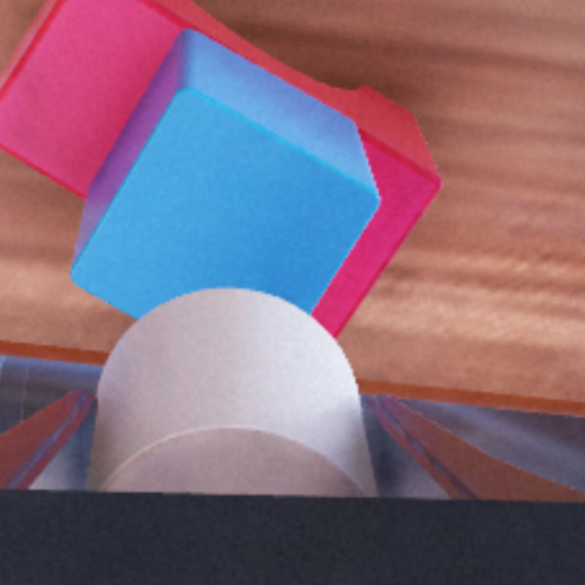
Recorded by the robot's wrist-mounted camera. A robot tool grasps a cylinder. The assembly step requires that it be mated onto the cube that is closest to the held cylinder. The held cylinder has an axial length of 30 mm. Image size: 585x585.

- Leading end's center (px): (227, 412)
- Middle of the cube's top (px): (223, 239)
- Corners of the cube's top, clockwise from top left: (182, 81), (385, 196), (263, 392), (63, 280)
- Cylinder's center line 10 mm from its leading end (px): (228, 460)
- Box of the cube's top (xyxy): [63, 81, 385, 392]
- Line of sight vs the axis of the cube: 22°
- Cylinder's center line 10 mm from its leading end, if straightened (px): (229, 461)
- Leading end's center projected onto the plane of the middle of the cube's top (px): (223, 308)

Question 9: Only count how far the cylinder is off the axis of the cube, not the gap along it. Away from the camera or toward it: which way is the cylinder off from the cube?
away

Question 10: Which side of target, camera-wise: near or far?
Far.
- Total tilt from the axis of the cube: 1°
